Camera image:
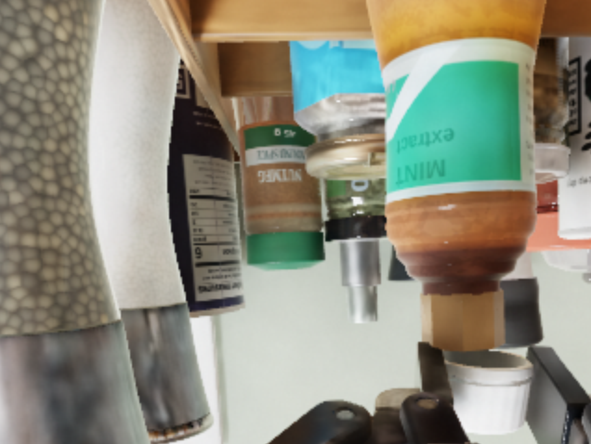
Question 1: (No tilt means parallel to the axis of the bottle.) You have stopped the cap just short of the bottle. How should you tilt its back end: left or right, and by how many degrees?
Right, 5.6°

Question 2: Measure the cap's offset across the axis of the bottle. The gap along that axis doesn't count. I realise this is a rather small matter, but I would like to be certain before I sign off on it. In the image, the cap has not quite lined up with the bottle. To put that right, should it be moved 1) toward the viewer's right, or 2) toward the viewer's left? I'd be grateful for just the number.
2
